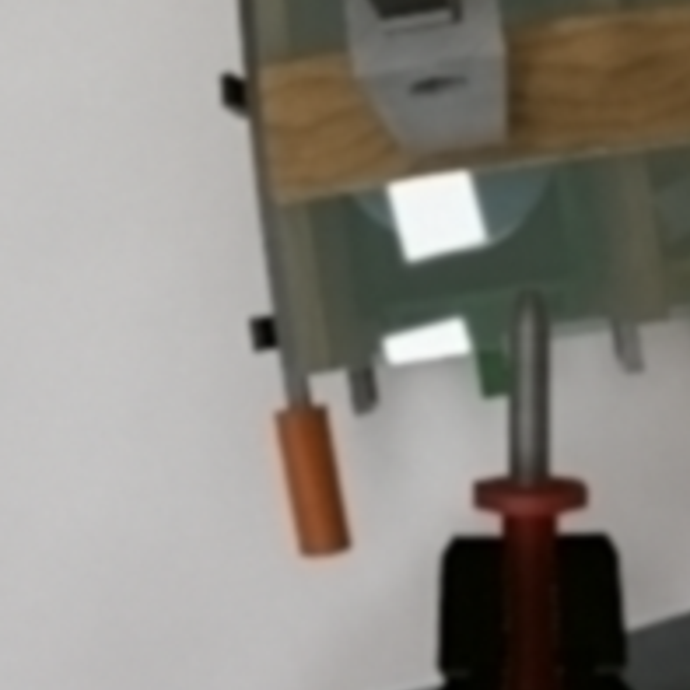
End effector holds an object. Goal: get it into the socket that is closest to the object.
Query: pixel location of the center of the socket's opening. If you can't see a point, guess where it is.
(435, 85)

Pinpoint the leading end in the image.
(529, 290)

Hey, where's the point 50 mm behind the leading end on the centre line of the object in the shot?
(530, 638)

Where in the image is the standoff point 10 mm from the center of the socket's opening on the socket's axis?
(445, 155)

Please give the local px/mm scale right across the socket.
7.2

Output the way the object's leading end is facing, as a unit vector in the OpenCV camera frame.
[0.00, -1.00, 0.01]

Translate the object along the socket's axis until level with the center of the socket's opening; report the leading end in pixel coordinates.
(497, 79)

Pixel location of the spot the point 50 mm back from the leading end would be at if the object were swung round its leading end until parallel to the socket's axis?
(582, 632)

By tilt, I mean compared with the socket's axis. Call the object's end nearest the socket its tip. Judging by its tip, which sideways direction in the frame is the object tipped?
Right

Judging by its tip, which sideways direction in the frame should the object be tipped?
Left

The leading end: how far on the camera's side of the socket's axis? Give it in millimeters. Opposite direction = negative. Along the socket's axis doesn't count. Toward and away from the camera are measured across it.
-2

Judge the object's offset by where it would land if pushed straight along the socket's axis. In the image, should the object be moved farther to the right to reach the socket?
No

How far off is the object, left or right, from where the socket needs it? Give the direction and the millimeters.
9 mm right

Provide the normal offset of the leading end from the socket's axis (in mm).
9 mm
